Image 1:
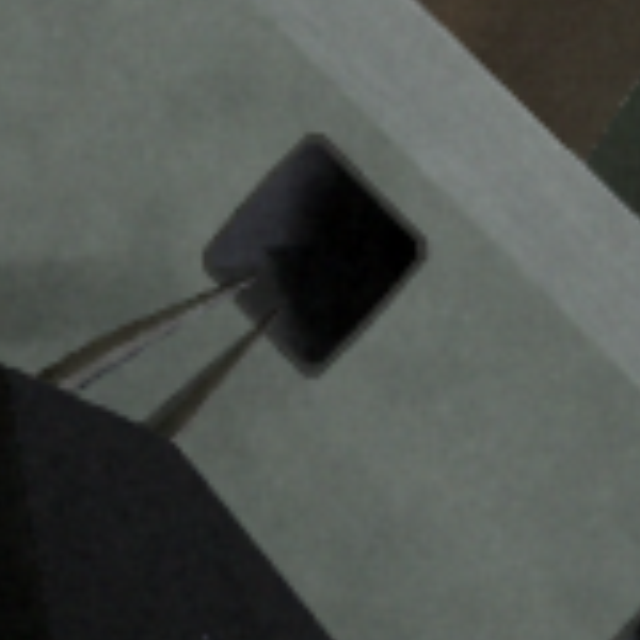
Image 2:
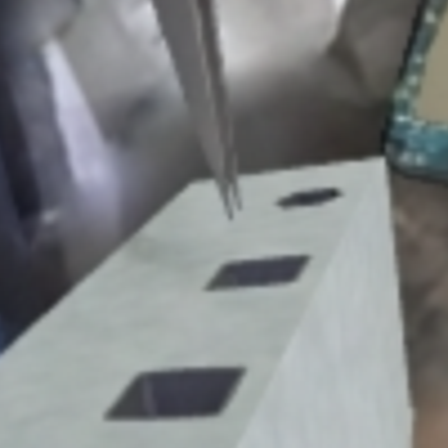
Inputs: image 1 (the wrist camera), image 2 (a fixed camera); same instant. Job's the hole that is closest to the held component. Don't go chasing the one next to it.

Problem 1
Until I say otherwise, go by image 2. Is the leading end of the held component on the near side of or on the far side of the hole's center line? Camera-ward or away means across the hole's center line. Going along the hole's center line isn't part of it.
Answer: Near side

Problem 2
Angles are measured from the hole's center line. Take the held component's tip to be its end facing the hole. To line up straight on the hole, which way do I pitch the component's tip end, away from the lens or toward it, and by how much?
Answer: Toward the lens, 10°

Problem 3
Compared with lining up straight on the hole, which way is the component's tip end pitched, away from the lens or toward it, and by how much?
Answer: Away from the lens, 10°

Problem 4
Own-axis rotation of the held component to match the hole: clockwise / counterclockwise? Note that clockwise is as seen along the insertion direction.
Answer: Counterclockwise

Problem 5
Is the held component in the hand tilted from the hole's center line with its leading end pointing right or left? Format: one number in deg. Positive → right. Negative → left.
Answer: 4

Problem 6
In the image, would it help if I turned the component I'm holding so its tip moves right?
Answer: No

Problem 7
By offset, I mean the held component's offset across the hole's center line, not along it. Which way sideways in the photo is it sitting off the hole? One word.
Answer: left

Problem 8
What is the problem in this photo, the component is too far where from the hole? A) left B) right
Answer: A
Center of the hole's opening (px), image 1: [313, 254]
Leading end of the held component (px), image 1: [268, 291]
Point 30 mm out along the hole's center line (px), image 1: [148, 268]
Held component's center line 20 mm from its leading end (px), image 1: [189, 351]
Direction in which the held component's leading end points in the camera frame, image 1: [0.20, -0.03, 0.98]
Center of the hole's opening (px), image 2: [258, 272]
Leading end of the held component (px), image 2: [235, 215]
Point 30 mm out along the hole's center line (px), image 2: [226, 73]
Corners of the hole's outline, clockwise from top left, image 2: [227, 262], [308, 254], [292, 282], [206, 290]
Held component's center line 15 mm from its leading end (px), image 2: [212, 120]
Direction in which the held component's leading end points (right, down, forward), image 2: [0.27, 0.80, 0.54]
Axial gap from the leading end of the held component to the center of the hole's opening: 10 mm
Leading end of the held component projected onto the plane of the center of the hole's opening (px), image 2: [245, 276]
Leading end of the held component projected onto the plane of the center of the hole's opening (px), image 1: [315, 285]
